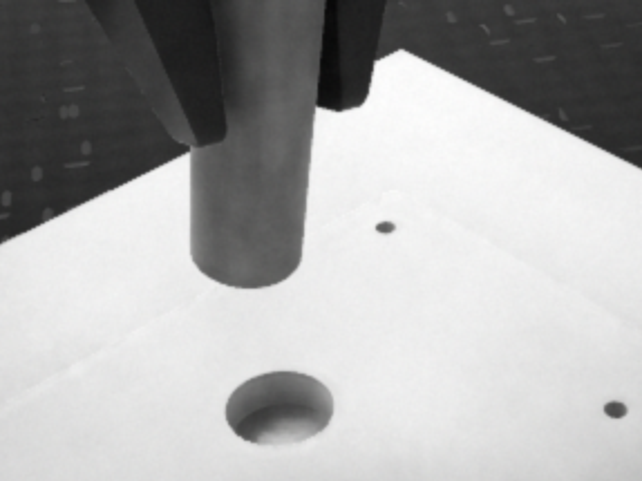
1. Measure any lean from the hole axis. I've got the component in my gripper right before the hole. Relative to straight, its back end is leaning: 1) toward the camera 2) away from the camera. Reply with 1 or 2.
1
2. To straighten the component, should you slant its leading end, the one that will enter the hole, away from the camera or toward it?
toward
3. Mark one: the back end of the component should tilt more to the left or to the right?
left
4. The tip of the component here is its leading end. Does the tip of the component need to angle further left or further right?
Further right
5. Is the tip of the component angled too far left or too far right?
Too far left
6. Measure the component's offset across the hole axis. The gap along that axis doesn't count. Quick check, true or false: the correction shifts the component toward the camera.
True
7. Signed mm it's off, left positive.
2.4 mm
